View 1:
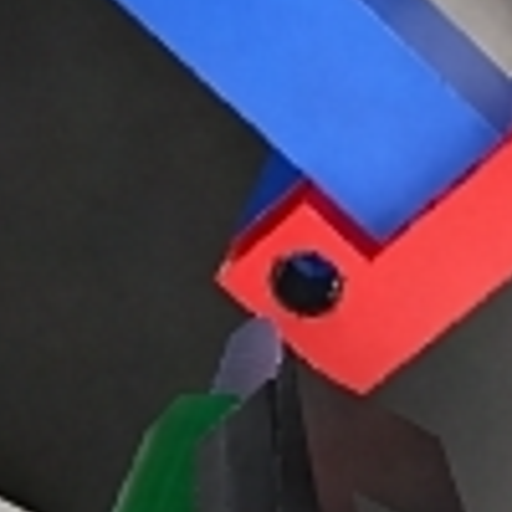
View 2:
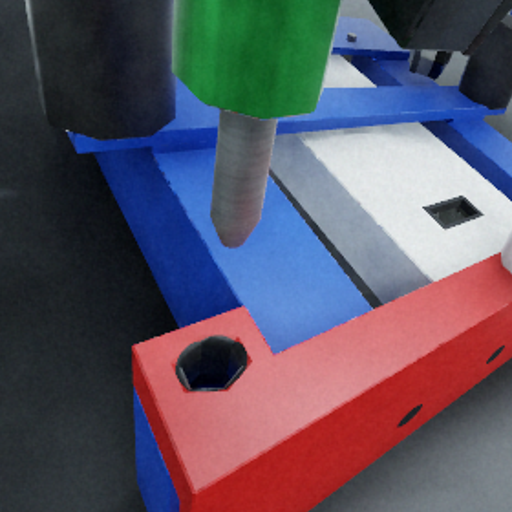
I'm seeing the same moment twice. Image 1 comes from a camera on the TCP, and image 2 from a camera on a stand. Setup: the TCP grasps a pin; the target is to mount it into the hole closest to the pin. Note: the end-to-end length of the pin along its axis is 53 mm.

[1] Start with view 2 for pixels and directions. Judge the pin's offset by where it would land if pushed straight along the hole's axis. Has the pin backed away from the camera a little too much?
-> Yes
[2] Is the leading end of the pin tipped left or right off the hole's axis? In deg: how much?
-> 0°
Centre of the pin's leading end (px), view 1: (264, 325)
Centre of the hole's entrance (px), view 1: (305, 284)
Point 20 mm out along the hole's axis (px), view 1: (276, 370)
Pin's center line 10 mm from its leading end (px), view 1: (247, 373)
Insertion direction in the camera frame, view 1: [0.16, -0.44, 0.88]
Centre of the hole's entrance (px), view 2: (213, 362)
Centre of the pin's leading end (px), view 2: (232, 242)
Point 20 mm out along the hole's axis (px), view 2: (223, 270)
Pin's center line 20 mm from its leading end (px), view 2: (249, 118)
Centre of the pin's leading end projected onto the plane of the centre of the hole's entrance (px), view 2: (221, 329)
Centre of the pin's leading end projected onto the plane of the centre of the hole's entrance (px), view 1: (293, 243)
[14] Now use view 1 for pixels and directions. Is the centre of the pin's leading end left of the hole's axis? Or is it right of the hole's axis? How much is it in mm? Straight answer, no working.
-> 3.0 mm left
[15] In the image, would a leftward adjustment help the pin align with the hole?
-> No
